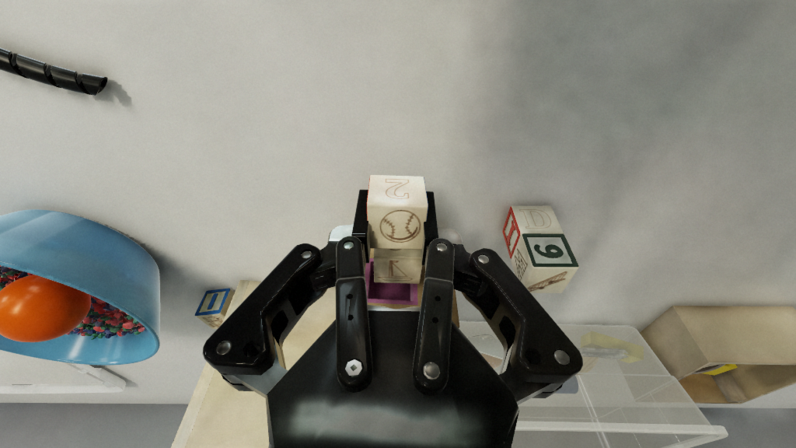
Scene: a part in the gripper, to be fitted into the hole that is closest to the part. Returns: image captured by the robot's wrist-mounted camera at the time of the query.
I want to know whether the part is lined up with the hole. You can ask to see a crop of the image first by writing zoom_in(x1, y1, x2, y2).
zoom_in(280, 150, 470, 340)
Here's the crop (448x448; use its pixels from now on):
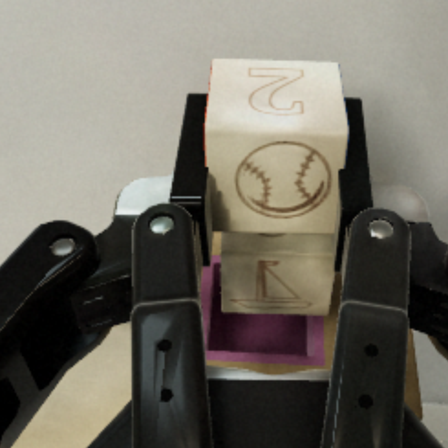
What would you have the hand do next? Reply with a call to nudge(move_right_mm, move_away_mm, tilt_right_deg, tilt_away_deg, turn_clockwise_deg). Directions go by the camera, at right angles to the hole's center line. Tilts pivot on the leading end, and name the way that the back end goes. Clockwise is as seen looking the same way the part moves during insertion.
nudge(0.5, 2.4, 3, -9, 1)
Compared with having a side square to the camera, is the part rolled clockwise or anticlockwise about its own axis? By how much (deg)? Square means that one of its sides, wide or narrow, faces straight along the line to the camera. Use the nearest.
Anticlockwise, 2°
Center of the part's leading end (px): [271, 195]
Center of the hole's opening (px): [261, 307]
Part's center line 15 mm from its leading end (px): [273, 145]
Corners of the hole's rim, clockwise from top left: [213, 262], [312, 268], [313, 356], [205, 350]
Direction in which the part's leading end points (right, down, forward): [-0.04, 0.80, 0.61]
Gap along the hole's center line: 52.3 mm
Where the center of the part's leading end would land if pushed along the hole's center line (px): [259, 314]
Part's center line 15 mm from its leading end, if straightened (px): [276, 152]
